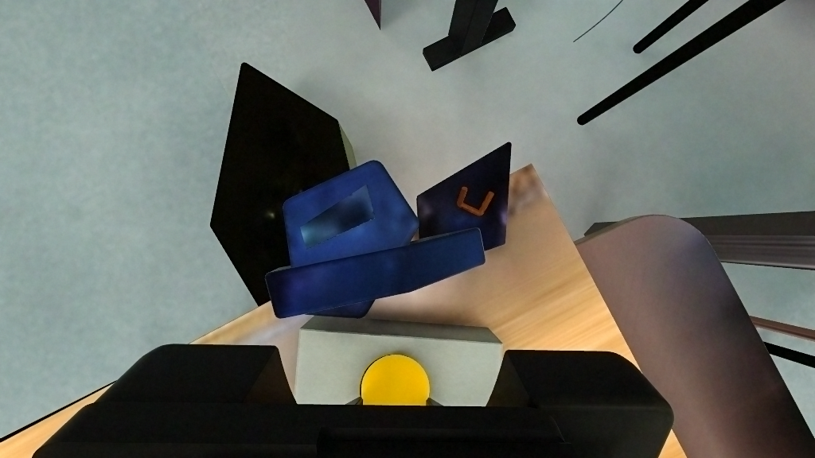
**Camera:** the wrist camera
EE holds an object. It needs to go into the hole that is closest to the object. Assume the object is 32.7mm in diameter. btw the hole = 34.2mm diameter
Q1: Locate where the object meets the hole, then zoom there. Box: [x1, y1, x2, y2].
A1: [350, 318, 490, 458]
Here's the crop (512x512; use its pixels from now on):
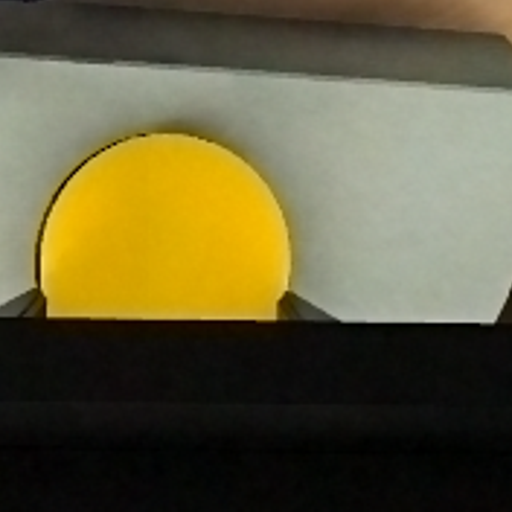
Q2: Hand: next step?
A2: Shift the object 0.16 cm away from the camera. Then push it straight in.
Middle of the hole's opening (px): (163, 262)
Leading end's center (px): (166, 255)
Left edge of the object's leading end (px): (42, 250)
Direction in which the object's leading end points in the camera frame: [-0.01, 0.00, 1.00]
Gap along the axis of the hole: 0.15 cm
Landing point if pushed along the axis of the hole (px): (166, 250)
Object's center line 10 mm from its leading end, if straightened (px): (164, 293)
